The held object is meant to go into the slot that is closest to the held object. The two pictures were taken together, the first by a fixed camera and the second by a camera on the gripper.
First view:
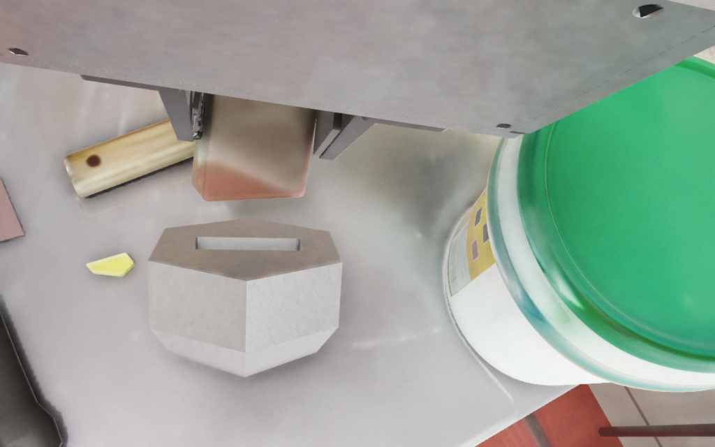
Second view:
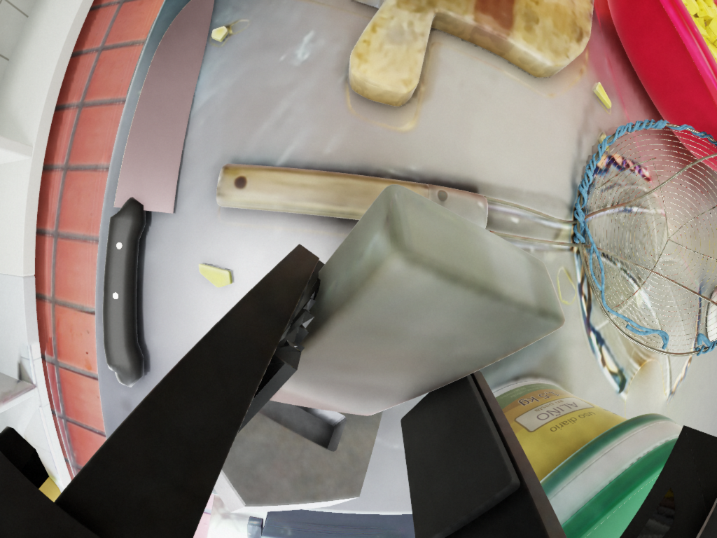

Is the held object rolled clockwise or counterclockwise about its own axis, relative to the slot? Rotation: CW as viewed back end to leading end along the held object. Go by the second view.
Counterclockwise
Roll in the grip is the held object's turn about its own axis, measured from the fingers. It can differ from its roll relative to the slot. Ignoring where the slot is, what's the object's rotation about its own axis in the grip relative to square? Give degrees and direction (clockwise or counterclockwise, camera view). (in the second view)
21° counterclockwise
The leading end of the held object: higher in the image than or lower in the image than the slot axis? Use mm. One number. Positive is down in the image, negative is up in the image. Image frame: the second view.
0.3
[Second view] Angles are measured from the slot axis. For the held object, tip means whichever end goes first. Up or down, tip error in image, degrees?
Up 10°
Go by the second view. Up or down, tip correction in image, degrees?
Down 10°
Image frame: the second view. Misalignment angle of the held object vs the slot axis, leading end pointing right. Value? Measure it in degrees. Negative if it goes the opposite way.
-2
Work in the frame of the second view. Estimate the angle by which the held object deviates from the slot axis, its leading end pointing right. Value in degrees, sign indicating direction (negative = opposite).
-2
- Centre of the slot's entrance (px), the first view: (248,243)
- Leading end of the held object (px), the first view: (248,193)
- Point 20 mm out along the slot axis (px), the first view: (249,200)
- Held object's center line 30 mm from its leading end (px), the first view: (255,127)
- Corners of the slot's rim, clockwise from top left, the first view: (196,236), (299,238), (302,250), (191,249)
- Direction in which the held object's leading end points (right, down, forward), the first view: [-0.18, 0.91, 0.38]
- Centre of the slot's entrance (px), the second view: (291,408)
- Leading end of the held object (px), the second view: (311,385)
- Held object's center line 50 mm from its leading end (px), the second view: (394,331)
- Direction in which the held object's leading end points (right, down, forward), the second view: [-0.51, 0.53, 0.68]
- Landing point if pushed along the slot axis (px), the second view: (290,408)
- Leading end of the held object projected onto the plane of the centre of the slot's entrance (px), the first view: (247,243)
